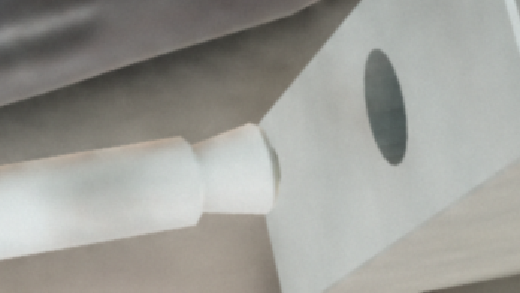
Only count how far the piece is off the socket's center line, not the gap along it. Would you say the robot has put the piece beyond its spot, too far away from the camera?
No
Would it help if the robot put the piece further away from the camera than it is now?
Yes
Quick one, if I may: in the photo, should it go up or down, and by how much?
Up, 4.4 mm
